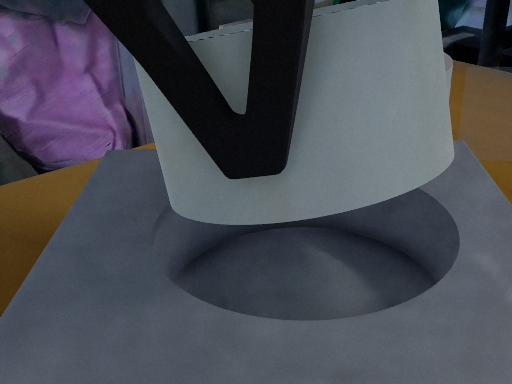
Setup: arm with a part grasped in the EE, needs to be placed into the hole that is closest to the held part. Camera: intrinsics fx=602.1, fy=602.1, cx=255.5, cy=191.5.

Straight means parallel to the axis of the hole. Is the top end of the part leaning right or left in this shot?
Left.
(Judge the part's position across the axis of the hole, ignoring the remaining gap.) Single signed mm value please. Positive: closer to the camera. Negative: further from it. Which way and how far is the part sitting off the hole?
-11.7
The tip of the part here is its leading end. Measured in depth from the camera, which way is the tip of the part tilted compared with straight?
Toward the camera
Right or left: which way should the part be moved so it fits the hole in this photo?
left
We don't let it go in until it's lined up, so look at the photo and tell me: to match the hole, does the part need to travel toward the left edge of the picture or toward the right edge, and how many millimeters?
Toward the left edge, 1.8 mm
